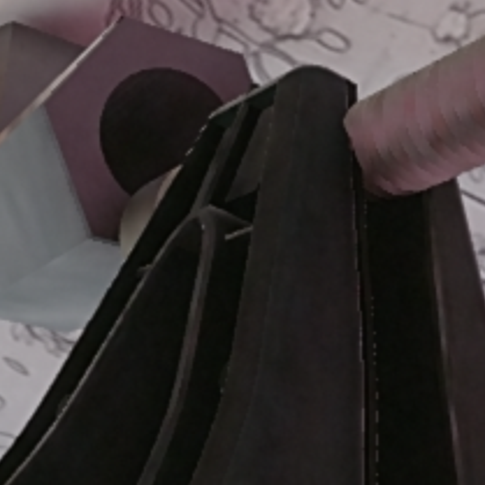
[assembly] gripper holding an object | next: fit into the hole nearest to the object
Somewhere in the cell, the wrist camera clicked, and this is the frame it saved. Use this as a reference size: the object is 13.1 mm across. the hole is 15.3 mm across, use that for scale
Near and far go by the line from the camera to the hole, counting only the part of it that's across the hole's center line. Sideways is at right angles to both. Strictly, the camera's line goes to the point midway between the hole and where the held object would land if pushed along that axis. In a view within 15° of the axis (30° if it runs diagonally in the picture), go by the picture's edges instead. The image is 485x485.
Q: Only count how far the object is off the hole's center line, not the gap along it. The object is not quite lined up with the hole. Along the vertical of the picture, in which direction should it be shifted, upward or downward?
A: Upward
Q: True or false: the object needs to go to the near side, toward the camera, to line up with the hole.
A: False
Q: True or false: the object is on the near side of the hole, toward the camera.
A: True
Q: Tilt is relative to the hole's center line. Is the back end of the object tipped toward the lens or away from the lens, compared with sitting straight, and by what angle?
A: Away from the lens, 5.5°
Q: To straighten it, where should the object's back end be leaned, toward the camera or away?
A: It should be leaned toward the camera.
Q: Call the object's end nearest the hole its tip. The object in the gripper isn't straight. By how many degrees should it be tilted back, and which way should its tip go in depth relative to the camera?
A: 5.5°, tip away from the camera
